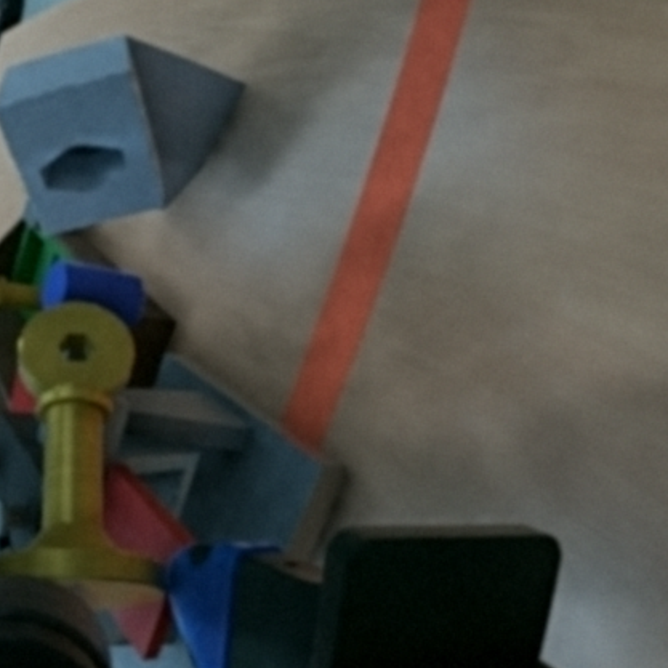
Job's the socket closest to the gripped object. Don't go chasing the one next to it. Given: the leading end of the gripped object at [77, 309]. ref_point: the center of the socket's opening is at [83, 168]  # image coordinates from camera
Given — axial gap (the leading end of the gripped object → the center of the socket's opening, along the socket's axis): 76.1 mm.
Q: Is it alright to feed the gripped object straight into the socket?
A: Not yet. Swing the gripped object's back end 13 deg toward the camera, pivoting on its leading end. Then push it straight in.
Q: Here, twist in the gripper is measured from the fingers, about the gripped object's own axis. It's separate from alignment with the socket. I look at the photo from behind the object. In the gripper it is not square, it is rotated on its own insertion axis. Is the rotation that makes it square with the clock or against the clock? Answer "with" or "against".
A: against
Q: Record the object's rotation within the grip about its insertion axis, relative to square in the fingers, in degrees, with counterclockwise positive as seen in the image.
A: -3°
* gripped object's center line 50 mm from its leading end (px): [72, 494]
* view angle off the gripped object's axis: 54 deg
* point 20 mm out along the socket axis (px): [82, 197]
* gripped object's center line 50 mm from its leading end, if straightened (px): [75, 470]
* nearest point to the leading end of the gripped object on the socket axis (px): [79, 309]
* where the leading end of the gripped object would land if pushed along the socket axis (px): [81, 168]
